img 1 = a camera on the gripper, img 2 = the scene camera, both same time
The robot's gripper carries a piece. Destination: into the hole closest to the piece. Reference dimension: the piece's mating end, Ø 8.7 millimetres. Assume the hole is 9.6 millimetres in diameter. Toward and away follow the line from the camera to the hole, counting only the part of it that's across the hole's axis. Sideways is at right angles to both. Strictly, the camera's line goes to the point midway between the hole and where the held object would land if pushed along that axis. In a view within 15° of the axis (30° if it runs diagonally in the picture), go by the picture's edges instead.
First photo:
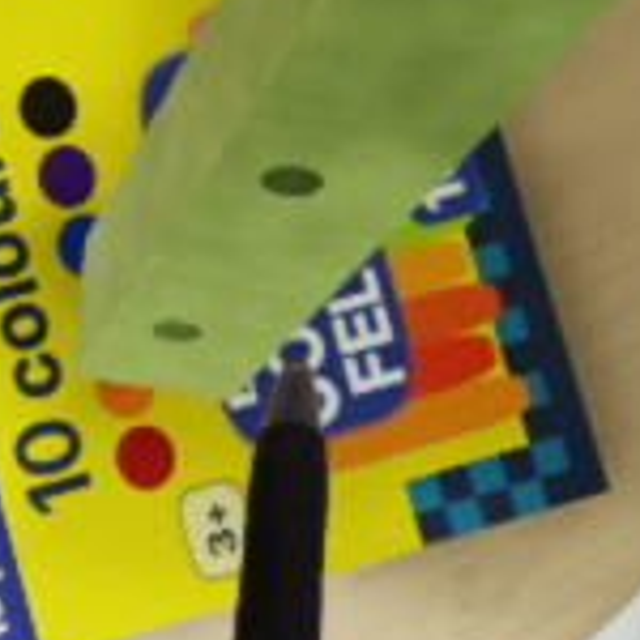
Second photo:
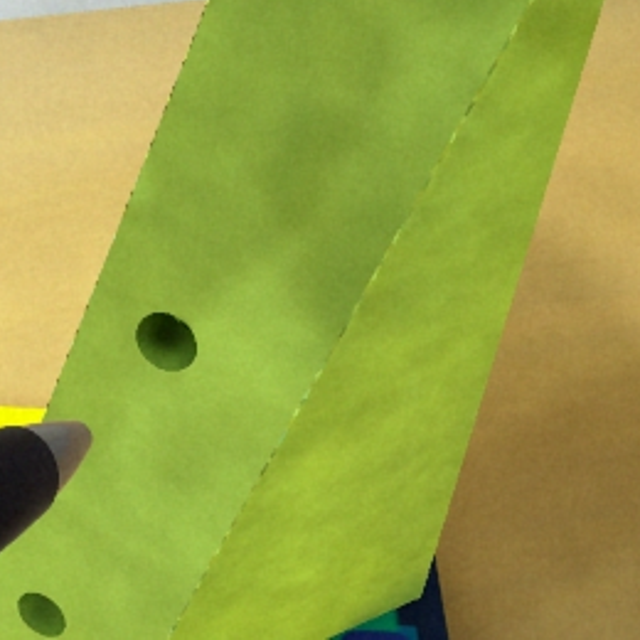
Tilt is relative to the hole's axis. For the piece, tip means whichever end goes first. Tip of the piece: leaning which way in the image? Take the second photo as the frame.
Right
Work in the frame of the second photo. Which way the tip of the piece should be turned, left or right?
It should be turned to the left.
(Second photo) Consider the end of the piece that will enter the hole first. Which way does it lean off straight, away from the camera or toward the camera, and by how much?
Away from the camera, 15°
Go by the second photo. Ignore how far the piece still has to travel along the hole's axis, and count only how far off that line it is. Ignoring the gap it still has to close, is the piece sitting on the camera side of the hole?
Yes
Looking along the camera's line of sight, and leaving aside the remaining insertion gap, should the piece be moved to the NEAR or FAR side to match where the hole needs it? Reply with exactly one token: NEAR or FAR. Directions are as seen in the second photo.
FAR
